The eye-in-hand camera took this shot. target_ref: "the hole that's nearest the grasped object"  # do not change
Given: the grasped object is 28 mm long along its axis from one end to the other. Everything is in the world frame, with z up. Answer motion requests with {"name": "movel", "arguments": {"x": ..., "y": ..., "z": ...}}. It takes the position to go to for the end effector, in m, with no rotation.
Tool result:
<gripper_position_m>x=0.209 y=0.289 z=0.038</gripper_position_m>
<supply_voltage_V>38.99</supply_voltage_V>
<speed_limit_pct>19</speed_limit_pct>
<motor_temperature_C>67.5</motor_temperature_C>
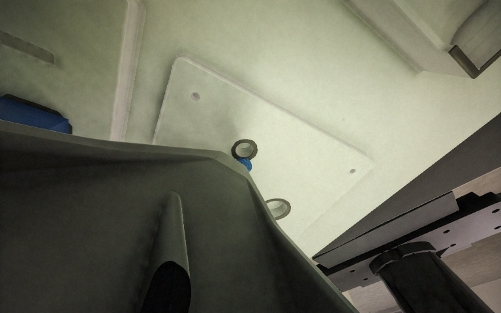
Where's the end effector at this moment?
x=0.209 y=0.289 z=0.038
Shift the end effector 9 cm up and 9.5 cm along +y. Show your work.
Now at x=0.209 y=0.289 z=0.038
Move by x=0.000 y=0.095 z=0.090
x: 0.209 + 0.000 = 0.209
y: 0.289 + 0.095 = 0.384
z: 0.038 + 0.090 = 0.128
=> {"name": "movel", "arguments": {"x": 0.209, "y": 0.384, "z": 0.128}}
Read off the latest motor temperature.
67.5 C
